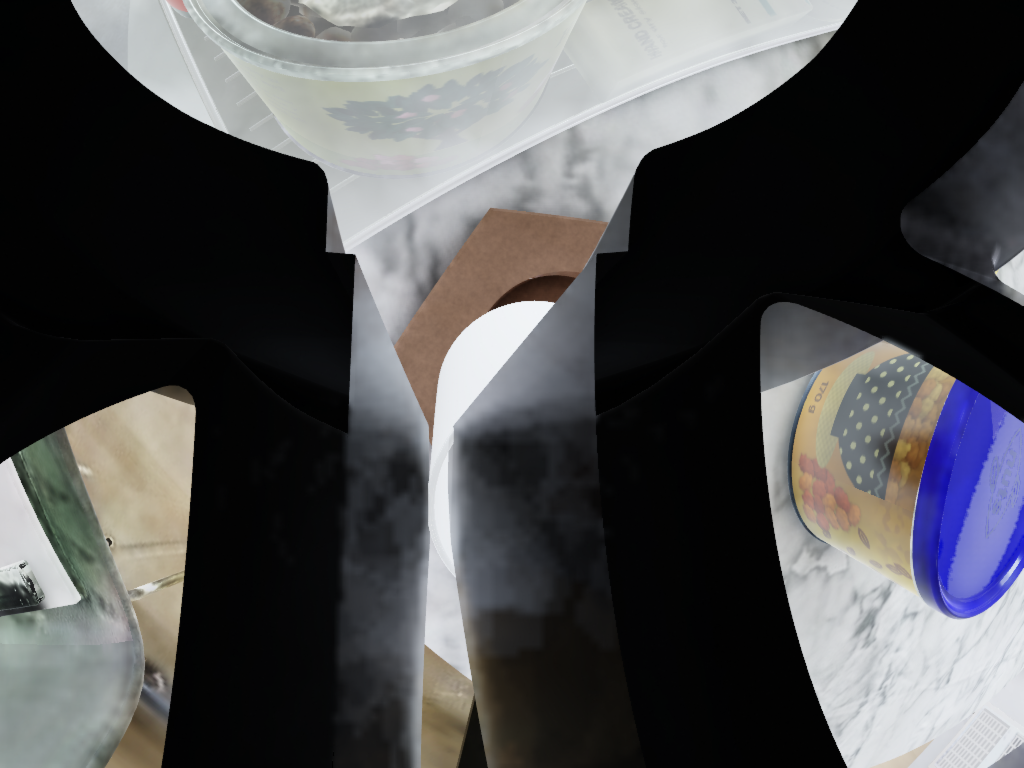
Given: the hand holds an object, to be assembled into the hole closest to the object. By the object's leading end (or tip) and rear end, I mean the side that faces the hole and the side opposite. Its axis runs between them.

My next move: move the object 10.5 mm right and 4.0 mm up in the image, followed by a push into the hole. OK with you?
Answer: No. Swing the object's rear end 14.9 degrees up in the image, pivoting on its leading end. Then make that move, and push it straight in.
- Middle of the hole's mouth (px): (566, 369)
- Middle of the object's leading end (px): (529, 389)
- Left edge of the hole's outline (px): (468, 370)
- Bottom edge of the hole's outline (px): (565, 464)
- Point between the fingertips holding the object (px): (436, 458)
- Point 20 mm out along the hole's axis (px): (589, 378)
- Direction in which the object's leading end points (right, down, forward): [-0.12, -0.37, 0.92]
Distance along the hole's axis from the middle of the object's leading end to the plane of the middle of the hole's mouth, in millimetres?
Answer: Can't tell exactly when looking along the axis: about 0 to 14 mm. A side view would settle it.
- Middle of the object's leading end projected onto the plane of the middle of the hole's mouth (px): (525, 386)
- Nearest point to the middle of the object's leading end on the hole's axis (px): (573, 372)
